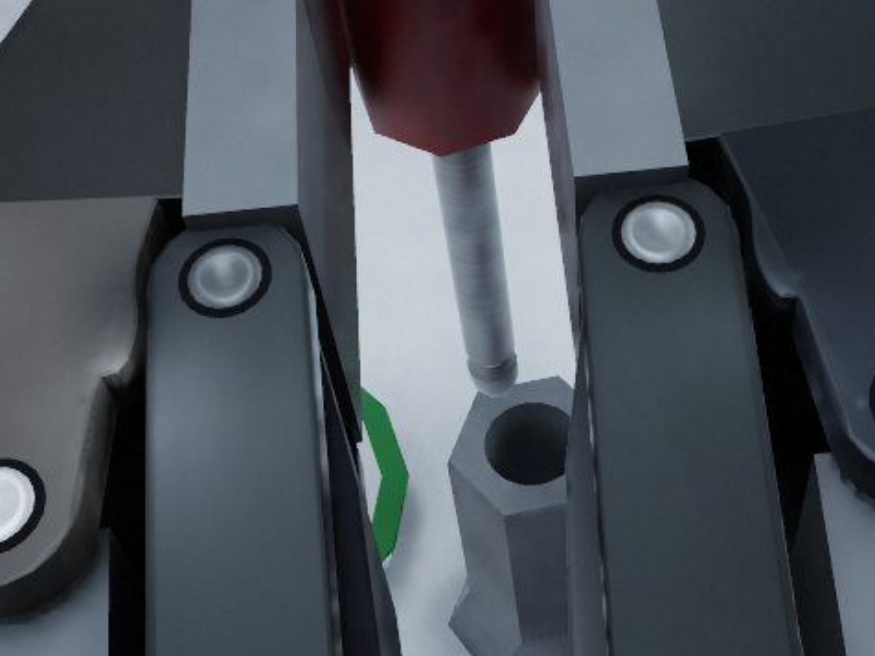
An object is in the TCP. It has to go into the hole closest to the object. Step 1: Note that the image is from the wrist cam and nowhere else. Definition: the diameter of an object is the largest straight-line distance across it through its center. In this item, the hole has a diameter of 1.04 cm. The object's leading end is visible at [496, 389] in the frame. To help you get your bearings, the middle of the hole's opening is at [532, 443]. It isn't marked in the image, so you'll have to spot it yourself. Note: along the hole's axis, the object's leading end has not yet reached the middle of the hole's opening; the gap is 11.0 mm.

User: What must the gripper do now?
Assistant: Tilt the object's tail end 7 deg to the far side, pivoting on its leading end. Shift the object 3.1 mm right. Then push it straight in.
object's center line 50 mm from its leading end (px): [450, 81]
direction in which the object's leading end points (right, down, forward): [0.06, 0.61, 0.79]
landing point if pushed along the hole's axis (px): [504, 448]
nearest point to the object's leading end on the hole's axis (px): [525, 383]
